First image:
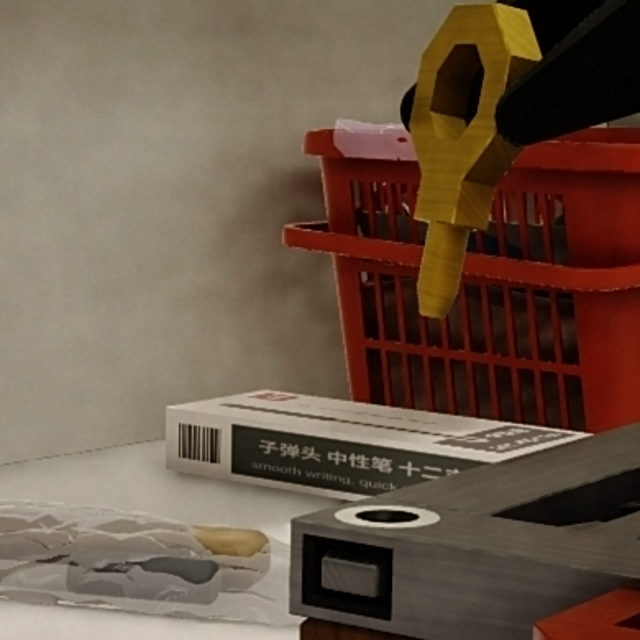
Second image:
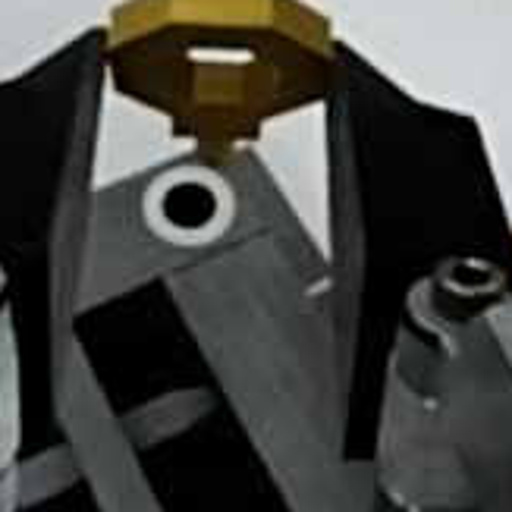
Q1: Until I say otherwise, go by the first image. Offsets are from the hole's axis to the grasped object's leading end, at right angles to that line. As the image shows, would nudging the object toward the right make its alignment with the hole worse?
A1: Yes

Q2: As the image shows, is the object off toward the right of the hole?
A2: Yes

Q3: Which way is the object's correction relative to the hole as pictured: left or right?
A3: Left

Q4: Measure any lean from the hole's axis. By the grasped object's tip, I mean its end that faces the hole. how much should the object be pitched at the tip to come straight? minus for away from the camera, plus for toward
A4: -5°

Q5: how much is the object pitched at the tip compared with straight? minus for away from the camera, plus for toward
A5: +5°

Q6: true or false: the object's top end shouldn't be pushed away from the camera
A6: true

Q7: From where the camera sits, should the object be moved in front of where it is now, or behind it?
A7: in front

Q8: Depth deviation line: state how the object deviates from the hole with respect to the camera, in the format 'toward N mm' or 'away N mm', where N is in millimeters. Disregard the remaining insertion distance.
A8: away 8 mm

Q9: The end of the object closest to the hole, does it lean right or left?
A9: It leans left.

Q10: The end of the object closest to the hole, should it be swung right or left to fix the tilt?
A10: It should be swung right.

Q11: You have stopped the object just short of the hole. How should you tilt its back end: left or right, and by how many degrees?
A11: Left, 9°
